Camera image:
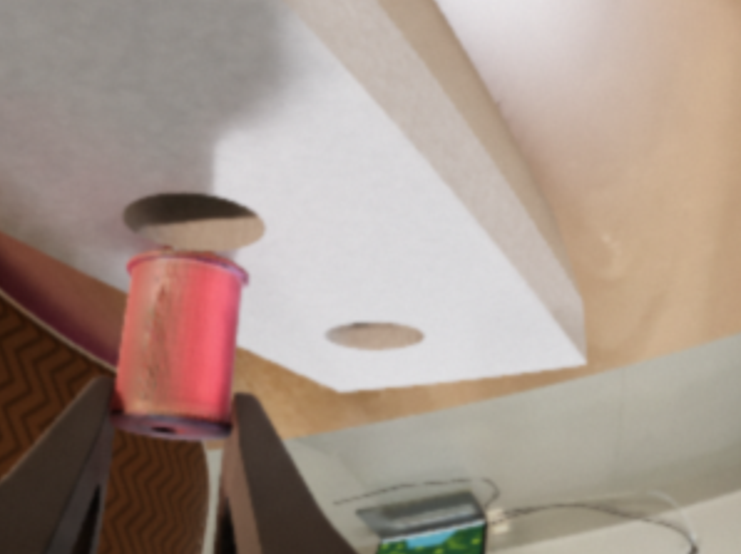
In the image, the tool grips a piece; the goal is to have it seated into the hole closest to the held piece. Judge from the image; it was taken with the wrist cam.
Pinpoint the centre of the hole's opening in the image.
(193,224)
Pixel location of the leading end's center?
(188,269)
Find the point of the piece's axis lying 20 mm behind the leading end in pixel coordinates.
(172,403)
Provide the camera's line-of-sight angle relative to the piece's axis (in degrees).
70°
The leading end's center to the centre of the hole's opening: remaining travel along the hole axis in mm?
4 mm
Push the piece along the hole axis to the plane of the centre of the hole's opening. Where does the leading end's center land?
(191,245)
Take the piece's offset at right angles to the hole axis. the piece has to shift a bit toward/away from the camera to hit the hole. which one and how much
toward, 8 mm
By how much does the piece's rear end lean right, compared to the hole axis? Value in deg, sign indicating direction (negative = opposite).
-1
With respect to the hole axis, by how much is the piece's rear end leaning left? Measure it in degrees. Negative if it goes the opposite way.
1
